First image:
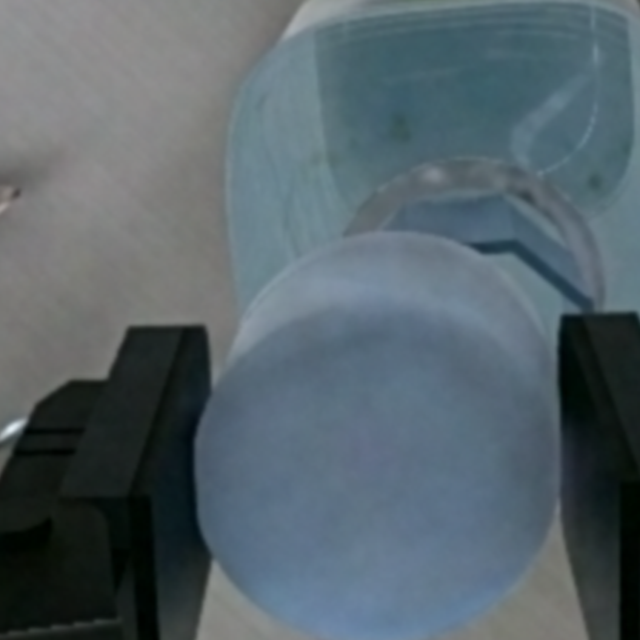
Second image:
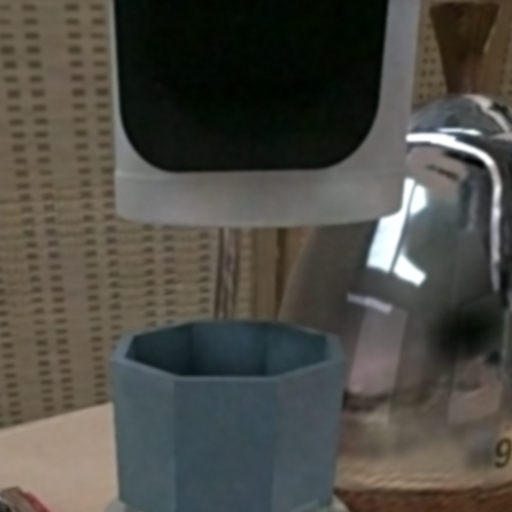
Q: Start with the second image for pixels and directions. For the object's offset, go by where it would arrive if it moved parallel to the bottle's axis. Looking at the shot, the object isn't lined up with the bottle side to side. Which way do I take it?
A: Left

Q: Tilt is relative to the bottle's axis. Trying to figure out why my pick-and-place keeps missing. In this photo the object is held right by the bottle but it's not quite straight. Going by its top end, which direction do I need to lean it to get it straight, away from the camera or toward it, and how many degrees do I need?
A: Toward the camera, 2°

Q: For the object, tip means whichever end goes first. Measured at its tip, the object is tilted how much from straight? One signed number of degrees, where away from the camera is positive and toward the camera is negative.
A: -2°

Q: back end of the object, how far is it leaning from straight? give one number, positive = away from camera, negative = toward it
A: +2°

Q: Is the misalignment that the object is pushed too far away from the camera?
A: Yes

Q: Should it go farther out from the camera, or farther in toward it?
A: Farther in toward the camera, 8.8 mm.
